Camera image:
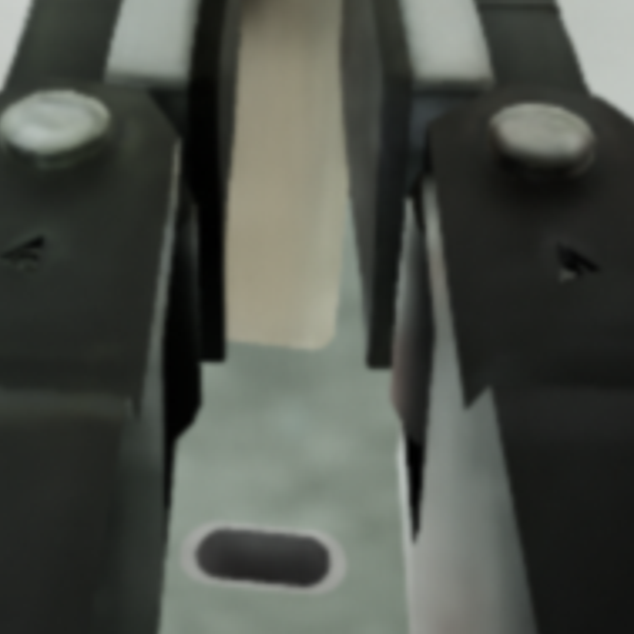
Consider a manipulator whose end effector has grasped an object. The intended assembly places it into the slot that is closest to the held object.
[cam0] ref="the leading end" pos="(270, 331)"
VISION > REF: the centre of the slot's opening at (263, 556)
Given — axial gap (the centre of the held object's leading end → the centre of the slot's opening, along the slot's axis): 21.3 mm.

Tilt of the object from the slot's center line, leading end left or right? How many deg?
Left, 1 deg
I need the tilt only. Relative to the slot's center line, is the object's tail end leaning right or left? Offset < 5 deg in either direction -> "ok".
ok
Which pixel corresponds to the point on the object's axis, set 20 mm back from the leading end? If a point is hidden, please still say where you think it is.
(275, 222)
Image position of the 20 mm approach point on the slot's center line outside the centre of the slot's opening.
(264, 448)
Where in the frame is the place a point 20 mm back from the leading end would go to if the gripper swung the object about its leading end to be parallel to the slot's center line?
(272, 204)
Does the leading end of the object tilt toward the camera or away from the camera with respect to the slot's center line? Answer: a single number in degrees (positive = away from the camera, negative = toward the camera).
+6
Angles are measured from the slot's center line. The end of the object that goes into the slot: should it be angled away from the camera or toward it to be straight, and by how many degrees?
Toward the camera, 6°
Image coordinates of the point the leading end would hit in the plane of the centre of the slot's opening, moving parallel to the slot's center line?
(268, 448)
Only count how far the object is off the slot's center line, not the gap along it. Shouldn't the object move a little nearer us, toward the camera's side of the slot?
Yes
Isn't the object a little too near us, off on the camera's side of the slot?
No
